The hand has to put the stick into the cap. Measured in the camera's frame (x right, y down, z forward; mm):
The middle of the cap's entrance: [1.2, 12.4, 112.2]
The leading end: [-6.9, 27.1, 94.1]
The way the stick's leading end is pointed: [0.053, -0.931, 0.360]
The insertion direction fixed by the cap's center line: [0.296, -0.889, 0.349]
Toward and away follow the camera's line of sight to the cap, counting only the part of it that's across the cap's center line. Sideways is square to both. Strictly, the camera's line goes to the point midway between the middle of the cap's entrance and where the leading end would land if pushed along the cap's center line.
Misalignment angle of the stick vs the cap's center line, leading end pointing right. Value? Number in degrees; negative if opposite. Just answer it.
-14
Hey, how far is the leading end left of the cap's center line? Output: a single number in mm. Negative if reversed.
+2.6
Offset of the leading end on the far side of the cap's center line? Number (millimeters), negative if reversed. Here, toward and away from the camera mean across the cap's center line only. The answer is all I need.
-11.3
